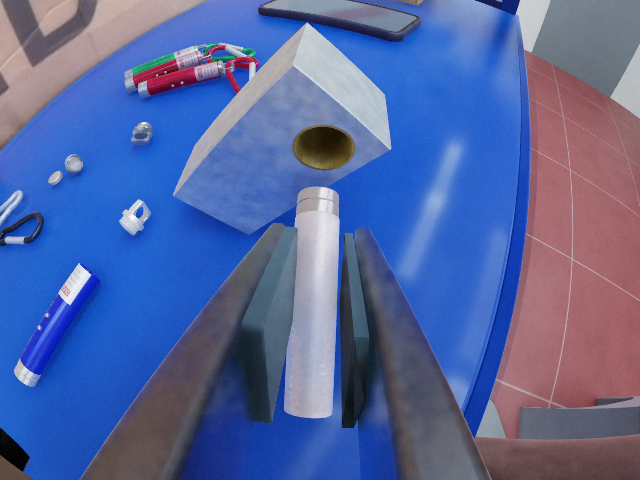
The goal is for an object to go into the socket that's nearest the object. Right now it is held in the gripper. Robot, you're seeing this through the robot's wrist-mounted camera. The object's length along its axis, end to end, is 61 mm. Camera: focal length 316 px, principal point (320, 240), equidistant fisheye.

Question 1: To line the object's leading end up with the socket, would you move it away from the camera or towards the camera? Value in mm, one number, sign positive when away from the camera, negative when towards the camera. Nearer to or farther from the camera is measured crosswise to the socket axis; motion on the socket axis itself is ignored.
-10.3
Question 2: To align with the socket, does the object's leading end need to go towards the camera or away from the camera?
Towards
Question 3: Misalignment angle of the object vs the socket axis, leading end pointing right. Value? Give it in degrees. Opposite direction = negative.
-1
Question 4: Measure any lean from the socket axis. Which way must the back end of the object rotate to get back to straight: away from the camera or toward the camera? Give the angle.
Toward the camera, 13°
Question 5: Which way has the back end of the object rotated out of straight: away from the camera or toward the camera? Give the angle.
Away from the camera, 13°
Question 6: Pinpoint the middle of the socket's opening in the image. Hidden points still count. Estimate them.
(323, 149)
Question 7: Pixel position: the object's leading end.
(318, 191)
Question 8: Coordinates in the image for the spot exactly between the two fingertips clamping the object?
(319, 266)
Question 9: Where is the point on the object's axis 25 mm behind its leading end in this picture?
(312, 276)
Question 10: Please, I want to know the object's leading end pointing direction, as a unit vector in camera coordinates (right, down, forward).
[0.07, -0.95, 0.31]
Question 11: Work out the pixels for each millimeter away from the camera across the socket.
2.6
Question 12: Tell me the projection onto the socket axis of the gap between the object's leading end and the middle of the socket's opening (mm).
7.5
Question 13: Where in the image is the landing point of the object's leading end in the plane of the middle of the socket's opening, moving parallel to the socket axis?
(320, 173)
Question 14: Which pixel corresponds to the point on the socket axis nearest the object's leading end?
(321, 167)
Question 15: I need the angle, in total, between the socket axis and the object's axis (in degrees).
13
